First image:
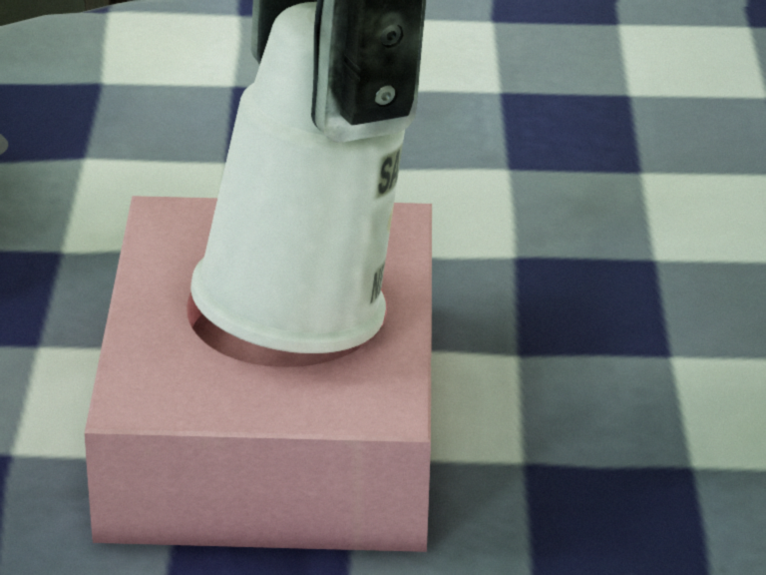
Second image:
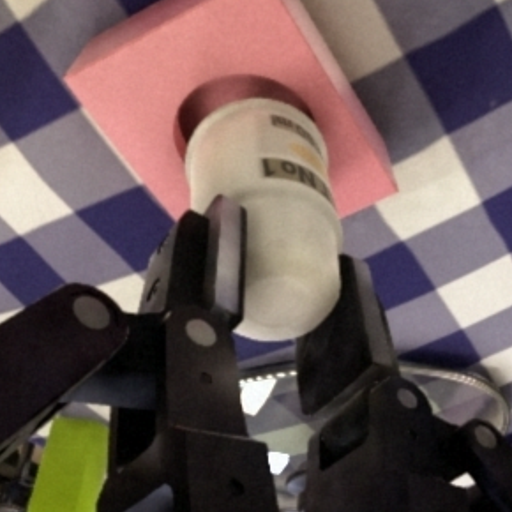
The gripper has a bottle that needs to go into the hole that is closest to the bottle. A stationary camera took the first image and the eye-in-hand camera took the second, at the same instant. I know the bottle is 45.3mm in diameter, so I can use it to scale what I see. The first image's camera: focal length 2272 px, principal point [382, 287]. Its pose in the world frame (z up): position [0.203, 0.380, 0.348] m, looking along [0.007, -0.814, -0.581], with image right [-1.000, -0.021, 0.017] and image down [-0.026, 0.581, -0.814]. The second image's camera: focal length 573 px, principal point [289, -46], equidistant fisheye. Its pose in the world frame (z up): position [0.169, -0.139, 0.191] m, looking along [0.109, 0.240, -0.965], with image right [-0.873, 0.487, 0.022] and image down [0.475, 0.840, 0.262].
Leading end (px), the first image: [287, 302]
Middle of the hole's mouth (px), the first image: [287, 306]
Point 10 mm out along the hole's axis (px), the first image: [286, 271]
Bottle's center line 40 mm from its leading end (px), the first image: [316, 149]
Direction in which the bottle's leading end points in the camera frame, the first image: [-0.18, 0.86, 0.48]
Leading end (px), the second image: [256, 162]
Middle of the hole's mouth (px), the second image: [244, 137]
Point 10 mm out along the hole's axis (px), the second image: [243, 154]
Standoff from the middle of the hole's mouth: 0.0061 m
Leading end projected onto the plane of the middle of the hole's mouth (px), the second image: [257, 152]
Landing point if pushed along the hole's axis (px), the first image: [287, 323]
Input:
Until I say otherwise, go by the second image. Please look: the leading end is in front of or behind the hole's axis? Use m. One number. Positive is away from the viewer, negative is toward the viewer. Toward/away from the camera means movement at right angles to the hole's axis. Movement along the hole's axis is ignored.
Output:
0.0056
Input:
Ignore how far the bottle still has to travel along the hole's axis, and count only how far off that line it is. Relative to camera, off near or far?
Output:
Far
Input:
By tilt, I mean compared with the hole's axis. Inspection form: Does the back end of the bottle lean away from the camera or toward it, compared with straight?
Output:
The back end leans 11° toward the camera.
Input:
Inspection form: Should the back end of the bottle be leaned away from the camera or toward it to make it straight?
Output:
The back end should be leaned 11° away from the camera.
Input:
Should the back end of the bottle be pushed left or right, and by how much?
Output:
Left, 4°
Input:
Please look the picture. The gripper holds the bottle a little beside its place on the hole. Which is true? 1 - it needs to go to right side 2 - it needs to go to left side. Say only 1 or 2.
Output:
2
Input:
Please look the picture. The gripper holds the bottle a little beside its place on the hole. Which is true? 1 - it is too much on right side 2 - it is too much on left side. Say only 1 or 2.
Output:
1
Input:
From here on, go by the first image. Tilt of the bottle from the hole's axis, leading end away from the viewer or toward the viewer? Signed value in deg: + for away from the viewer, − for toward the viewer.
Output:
-6
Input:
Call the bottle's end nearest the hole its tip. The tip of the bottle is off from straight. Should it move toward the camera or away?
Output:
away
